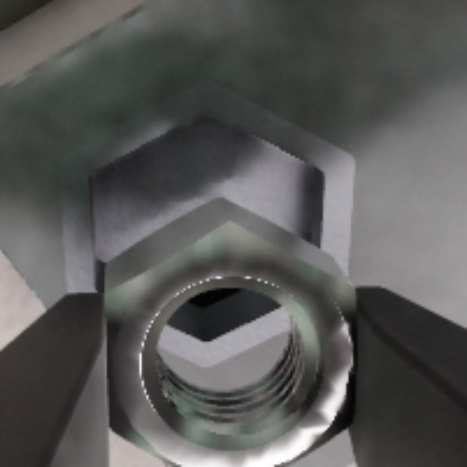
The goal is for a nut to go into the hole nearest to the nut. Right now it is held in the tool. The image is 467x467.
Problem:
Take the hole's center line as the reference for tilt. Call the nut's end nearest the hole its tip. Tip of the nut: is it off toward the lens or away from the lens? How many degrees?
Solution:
Away from the lens, 15°
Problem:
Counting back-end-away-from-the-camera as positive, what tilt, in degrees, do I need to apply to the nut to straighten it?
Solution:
15 degrees
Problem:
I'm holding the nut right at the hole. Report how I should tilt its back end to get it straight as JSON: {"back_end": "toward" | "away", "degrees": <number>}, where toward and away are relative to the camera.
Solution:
{"back_end": "away", "degrees": 15}
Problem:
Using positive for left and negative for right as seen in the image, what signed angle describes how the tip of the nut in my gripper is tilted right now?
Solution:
3°
